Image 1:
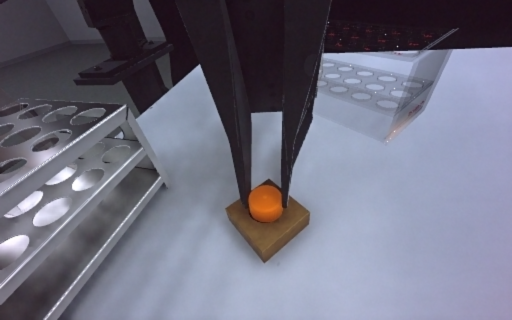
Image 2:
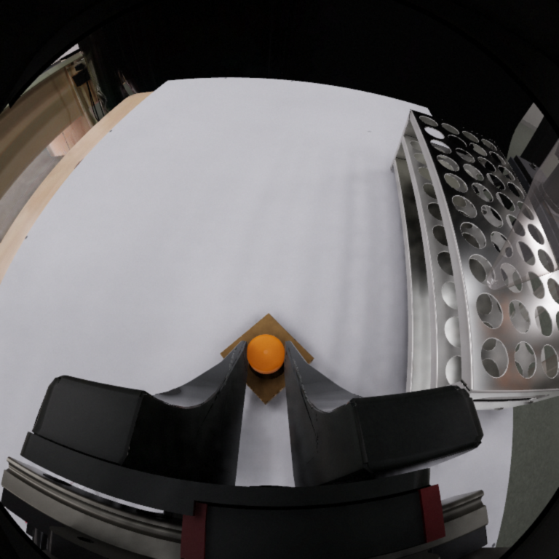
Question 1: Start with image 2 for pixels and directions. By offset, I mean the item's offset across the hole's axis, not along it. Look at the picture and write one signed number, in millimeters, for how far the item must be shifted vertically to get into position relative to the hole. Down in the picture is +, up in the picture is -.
+1.9 mm

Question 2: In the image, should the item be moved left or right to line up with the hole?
Right

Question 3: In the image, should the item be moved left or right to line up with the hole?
Right

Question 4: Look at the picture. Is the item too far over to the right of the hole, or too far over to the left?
left
